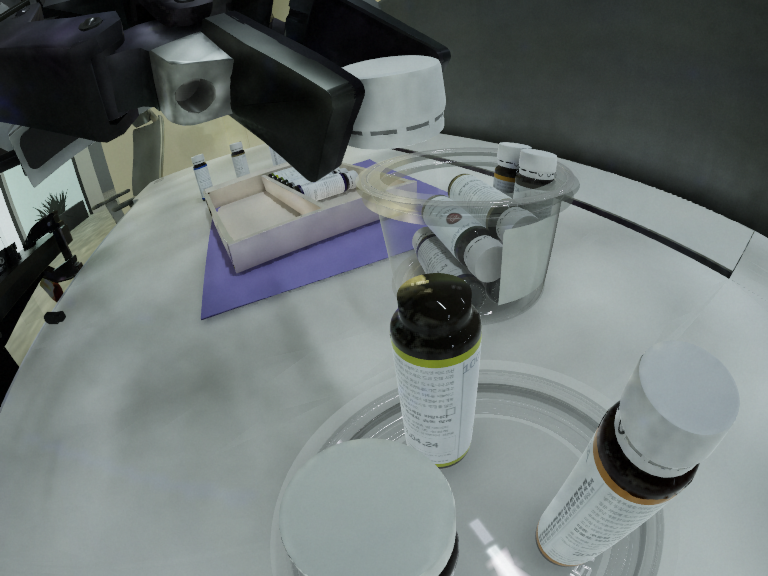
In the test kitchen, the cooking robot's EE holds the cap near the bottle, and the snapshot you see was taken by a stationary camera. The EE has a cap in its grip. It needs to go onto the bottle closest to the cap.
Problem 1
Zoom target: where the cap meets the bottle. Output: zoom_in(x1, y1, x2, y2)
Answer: zoom_in(170, 10, 570, 410)
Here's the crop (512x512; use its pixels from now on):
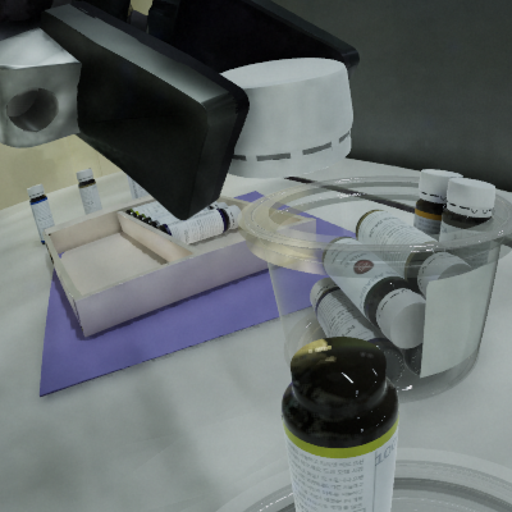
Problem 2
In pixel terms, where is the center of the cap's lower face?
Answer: [285, 152]
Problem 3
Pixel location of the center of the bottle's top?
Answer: [338, 361]
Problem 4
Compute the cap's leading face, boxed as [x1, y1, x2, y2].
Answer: [220, 131, 350, 179]
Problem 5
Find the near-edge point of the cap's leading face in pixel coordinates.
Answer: [285, 178]
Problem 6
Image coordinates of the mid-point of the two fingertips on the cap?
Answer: [276, 130]
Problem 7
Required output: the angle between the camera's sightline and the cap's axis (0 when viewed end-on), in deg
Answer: 69.8 degrees
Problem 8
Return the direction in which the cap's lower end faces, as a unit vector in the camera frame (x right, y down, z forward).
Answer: [0.15, 0.68, 0.72]
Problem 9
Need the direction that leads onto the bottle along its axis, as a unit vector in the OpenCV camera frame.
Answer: [0.12, 0.83, 0.54]
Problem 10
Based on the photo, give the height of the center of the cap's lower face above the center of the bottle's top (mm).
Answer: 38.7 mm
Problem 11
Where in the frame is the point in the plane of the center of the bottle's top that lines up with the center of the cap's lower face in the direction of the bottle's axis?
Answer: [307, 357]
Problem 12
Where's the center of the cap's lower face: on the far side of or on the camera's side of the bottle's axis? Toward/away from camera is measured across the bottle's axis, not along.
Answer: Far side
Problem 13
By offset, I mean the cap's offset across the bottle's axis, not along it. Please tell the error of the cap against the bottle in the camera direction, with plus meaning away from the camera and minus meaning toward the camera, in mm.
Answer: +2.0 mm
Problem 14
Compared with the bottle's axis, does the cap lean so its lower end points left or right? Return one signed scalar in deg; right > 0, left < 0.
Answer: 1.1
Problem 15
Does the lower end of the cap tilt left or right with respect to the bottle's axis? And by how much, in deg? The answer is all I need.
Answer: Right, 1.1 degrees
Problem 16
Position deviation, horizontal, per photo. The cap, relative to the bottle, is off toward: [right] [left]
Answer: Left
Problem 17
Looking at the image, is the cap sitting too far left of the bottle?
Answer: Yes
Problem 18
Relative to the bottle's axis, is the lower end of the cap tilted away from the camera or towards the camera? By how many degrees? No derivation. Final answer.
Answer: Away, 13.4 degrees
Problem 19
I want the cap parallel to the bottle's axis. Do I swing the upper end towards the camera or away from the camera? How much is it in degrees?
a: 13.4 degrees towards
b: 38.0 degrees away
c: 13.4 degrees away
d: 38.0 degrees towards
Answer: c
